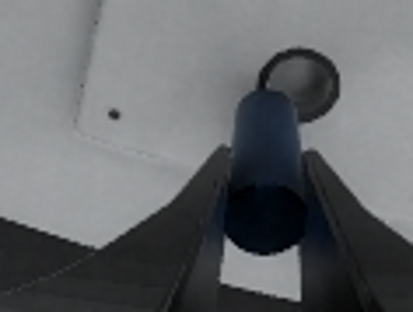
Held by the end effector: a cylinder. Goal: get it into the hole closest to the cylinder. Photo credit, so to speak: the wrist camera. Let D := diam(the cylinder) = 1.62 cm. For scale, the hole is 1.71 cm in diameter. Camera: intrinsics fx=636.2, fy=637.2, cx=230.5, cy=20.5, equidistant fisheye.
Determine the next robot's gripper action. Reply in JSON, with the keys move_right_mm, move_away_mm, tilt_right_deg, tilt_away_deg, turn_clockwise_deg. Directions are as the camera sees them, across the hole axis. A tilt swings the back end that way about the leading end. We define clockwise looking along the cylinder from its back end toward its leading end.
{"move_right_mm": 8.8, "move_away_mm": -5.3, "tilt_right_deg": 0, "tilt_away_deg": 5, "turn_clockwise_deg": 0}

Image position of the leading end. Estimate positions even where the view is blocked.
[266, 117]

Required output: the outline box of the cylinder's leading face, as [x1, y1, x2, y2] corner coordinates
[234, 88, 297, 145]

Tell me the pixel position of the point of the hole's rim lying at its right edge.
[332, 86]

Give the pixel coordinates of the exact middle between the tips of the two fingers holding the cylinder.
[263, 160]

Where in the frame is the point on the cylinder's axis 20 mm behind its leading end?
[266, 151]

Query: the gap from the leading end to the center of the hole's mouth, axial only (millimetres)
6

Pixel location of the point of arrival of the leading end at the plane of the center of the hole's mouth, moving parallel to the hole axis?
[266, 107]
